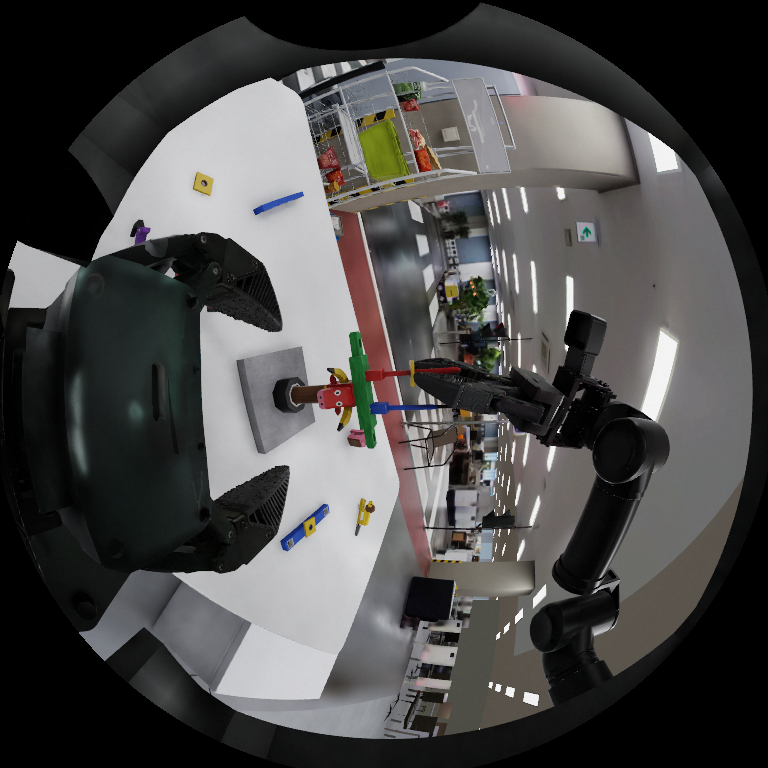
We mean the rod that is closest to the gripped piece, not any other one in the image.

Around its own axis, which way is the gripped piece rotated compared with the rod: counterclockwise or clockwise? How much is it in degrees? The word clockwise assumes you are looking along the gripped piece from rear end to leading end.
Clockwise, 11°

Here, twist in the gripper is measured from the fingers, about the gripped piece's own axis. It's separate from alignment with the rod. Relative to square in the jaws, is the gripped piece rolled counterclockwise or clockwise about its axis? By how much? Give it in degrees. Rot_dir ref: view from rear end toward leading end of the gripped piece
Clockwise, 19°

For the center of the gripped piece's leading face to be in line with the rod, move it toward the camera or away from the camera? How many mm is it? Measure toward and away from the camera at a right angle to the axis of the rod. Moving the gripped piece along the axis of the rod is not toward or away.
Can't tell exactly from this view: somewhere between 9 mm toward and 5 mm away. I'd look again from closer, or from another side.

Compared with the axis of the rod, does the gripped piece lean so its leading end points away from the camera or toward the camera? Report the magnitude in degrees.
Toward, 18°

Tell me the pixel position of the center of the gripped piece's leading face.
[410, 373]

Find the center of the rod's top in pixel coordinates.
[383, 374]

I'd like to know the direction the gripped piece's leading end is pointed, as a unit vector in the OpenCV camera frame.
[-1.00, 0.03, 0.04]

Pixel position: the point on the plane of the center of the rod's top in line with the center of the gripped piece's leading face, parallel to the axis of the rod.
[382, 374]
